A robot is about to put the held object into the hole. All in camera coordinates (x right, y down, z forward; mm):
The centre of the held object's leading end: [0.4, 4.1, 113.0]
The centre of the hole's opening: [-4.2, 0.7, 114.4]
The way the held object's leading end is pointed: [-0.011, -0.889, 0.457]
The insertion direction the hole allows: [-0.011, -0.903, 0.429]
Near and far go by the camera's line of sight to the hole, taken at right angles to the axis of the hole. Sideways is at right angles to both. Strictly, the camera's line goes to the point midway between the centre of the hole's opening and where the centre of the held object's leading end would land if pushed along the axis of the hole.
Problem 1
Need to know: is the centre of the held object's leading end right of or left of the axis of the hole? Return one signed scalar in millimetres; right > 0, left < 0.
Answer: 4.6
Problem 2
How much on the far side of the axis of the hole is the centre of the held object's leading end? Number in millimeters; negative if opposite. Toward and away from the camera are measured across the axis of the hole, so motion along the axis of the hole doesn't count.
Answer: 0.1
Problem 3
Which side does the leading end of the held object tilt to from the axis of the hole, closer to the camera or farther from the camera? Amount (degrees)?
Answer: 2° farther
